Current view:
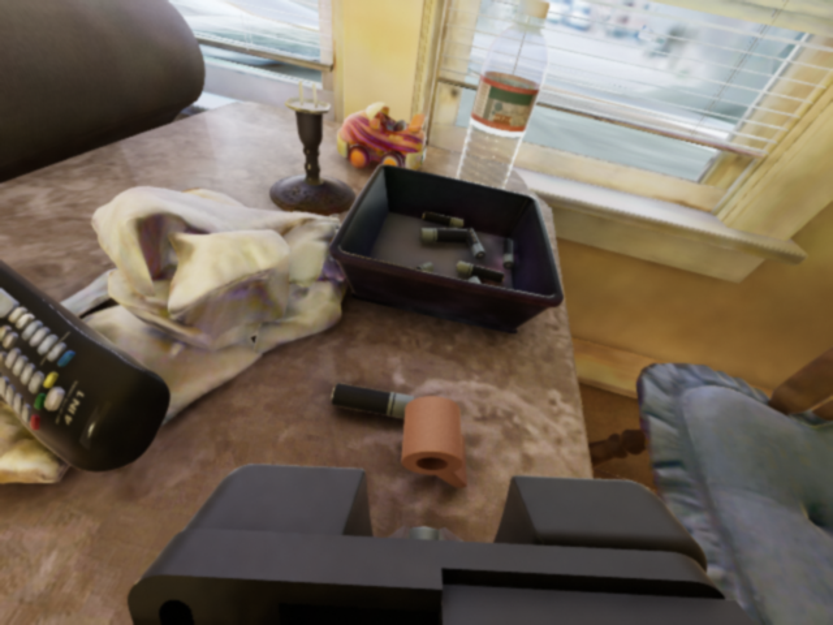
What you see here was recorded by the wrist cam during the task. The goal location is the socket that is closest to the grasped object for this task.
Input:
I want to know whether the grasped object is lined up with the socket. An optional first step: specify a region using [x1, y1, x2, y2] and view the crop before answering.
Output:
[340, 430, 480, 570]
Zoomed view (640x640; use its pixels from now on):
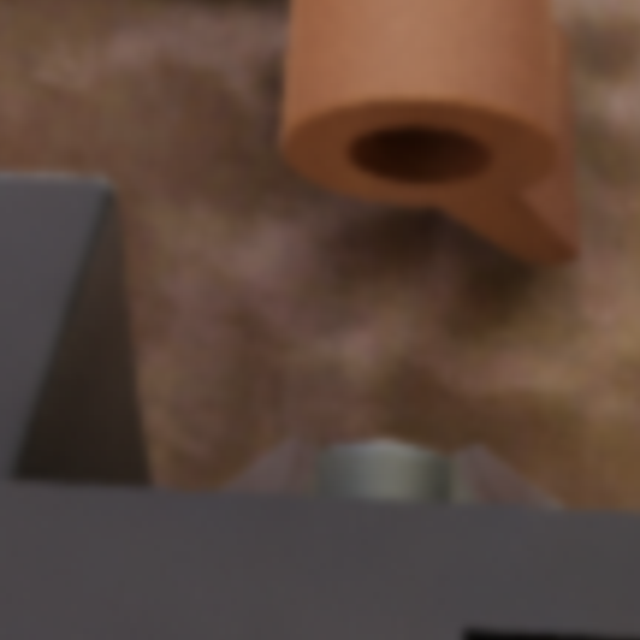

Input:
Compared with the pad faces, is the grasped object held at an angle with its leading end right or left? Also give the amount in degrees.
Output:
Can't tell exactly from this view: somewhere between 10° left and 22° right. A closer look or another angle would help.

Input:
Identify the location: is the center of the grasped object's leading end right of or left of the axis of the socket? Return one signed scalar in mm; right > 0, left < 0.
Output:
-2.9

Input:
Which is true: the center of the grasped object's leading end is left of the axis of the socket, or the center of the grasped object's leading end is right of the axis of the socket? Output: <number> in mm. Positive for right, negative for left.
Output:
-2.9

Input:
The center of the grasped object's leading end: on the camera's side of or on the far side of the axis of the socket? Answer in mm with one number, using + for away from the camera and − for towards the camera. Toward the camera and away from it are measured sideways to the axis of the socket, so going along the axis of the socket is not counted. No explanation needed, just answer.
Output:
4.7

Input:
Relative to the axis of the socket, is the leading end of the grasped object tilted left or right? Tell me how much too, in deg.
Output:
1° right
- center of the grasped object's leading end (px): (385, 446)
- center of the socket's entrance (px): (419, 156)
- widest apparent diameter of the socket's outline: 147 px
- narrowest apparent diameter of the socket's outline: 57 px
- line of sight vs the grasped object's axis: 79°
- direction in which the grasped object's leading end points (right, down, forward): [0.06, -0.71, 0.70]
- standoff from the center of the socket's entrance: 25.4 mm
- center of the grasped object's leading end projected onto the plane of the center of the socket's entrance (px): (392, 171)
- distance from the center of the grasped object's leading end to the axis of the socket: 5.5 mm
